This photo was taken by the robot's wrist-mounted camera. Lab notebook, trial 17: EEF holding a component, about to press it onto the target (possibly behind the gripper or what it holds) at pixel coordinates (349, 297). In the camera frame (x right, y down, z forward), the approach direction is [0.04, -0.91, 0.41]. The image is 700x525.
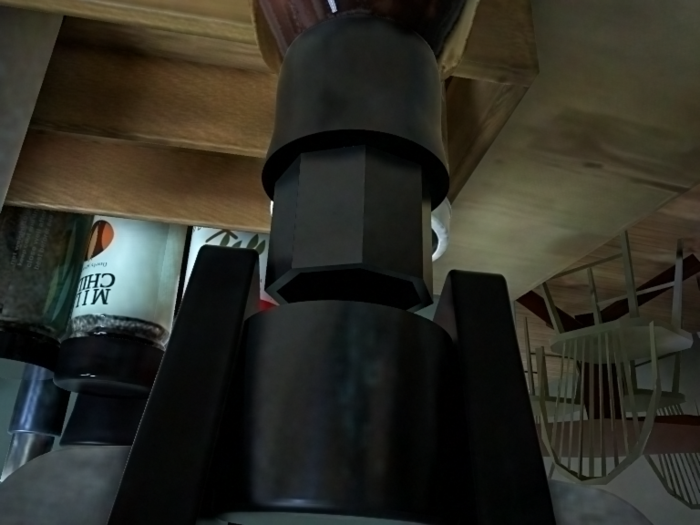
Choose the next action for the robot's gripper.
Tilt the component's back end 4° away from the viewer, pivoting on its leading end. Then slide it straight on.
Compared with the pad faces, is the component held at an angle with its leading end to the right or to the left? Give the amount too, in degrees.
1° left
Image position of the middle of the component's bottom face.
[345, 344]
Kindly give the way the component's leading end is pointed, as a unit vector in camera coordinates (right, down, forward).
[0.06, -0.88, 0.47]
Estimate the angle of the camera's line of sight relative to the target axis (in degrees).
69
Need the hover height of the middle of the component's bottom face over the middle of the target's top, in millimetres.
6.5
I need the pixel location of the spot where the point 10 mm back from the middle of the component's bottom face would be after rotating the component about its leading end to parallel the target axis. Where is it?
[341, 429]
